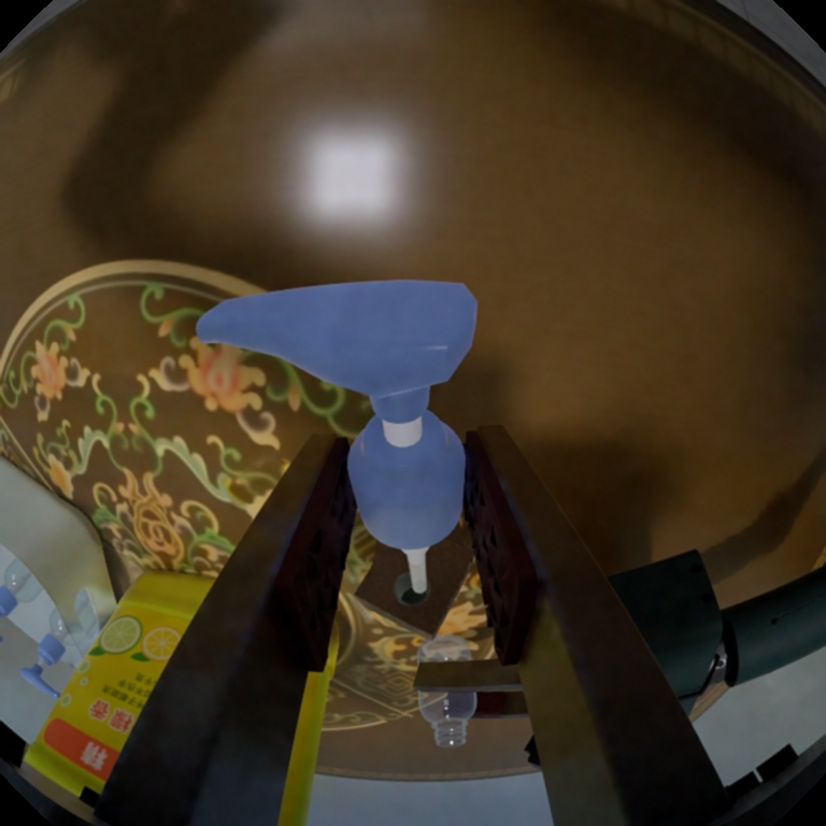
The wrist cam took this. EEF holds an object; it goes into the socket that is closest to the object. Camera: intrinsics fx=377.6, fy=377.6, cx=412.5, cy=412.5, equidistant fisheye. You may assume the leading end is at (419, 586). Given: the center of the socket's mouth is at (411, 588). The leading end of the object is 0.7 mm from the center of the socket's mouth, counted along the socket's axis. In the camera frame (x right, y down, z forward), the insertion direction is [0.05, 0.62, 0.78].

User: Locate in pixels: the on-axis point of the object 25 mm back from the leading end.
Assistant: (416, 560)

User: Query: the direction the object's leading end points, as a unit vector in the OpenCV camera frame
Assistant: [0.05, 0.68, 0.73]

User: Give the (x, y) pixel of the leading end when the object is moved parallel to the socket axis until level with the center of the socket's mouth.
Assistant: (419, 587)

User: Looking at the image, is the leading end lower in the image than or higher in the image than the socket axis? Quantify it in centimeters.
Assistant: 0.06 cm higher

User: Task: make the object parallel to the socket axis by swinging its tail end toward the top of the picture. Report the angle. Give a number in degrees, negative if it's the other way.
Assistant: -5

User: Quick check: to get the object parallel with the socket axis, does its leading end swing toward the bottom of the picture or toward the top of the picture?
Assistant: Up
